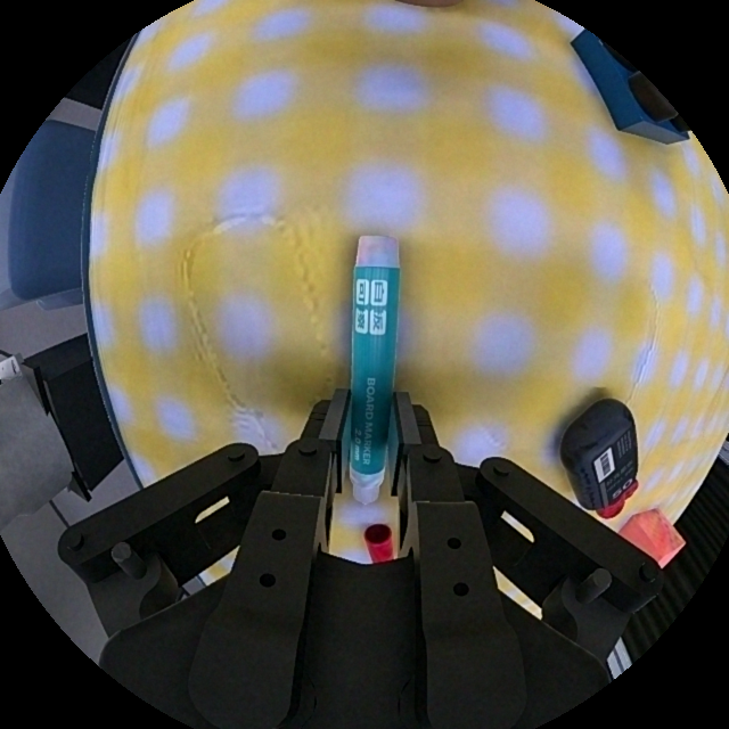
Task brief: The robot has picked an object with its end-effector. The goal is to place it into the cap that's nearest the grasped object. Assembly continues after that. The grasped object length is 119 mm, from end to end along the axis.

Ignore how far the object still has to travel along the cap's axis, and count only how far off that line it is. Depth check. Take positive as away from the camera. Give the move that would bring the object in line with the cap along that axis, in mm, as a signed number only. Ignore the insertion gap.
+2.2

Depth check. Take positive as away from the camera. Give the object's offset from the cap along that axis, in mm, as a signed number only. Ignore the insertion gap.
-2.2

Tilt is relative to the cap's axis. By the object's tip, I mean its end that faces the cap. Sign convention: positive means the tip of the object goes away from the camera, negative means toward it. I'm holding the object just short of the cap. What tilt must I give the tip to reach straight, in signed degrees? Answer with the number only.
-2.2

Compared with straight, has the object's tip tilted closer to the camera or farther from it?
Farther from the camera.

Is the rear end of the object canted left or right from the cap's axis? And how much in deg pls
10.5° right

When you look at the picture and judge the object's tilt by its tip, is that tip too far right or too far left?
The tip is too far left.

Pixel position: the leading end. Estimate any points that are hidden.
(365, 503)

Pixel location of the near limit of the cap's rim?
(379, 542)

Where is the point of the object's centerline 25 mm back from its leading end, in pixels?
(367, 467)

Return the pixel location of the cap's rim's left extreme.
(366, 536)

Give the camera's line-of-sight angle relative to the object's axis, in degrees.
41.3

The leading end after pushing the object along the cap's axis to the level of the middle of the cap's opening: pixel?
(373, 537)

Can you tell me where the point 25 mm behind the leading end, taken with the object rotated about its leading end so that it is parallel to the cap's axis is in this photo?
(357, 467)
